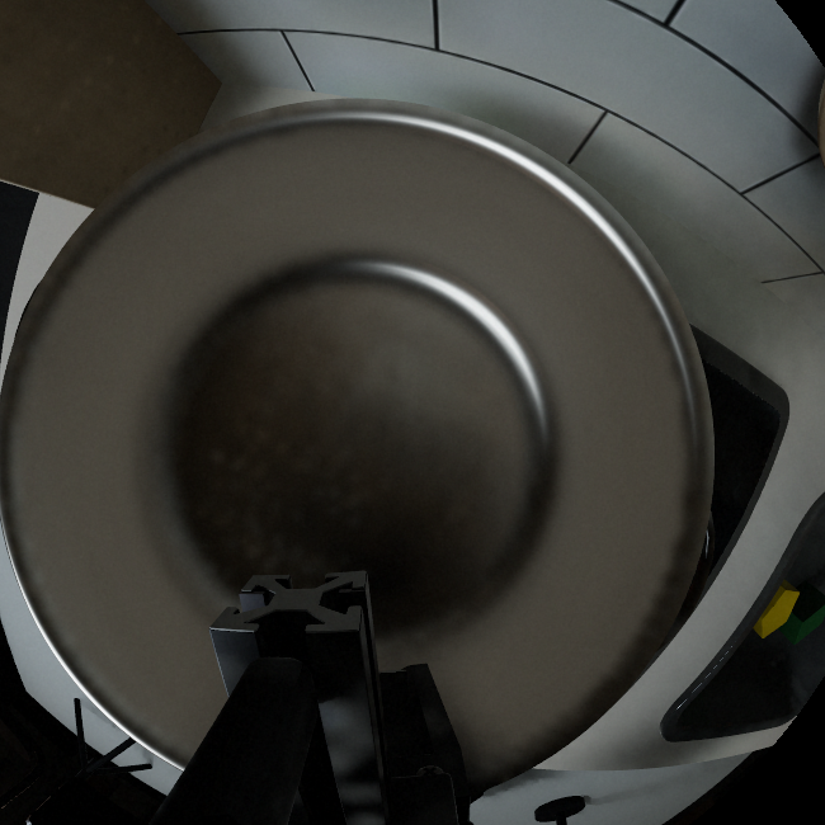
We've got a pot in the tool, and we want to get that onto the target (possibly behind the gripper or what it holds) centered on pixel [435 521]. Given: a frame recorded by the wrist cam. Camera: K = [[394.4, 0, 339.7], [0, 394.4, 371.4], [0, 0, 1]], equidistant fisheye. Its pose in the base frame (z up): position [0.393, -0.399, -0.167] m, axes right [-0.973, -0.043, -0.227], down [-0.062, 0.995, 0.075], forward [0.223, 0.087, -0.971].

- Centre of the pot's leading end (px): [347, 457]
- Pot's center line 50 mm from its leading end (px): [312, 463]
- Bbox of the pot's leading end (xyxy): [169, 272, 539, 640]
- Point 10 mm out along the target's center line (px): [435, 534]
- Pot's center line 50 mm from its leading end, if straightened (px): [269, 558]
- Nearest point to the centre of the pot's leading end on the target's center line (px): [435, 570]
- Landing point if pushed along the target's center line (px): [367, 430]
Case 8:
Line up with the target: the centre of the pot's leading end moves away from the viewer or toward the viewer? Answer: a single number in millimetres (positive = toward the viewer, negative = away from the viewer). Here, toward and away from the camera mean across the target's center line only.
-26.7
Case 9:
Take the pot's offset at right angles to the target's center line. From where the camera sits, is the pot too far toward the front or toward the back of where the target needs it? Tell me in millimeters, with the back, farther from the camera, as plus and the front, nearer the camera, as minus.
-26.7 mm
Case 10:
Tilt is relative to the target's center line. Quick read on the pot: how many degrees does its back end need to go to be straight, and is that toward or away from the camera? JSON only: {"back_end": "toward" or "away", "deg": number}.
{"back_end": "away", "deg": 17}
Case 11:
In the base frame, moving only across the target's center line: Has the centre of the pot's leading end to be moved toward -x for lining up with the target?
Yes
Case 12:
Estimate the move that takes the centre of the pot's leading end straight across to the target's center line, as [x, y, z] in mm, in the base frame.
[-25.6, 30.2, 0.0]
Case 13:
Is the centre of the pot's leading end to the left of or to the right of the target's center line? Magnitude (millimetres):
Left, 29.3 mm
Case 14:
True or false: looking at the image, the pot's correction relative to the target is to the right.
True
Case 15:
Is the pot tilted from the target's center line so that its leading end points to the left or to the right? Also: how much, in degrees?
Left, 4 degrees
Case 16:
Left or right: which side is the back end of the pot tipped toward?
Right
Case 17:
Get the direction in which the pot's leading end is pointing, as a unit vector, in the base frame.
[0.10, 0.28, -0.95]
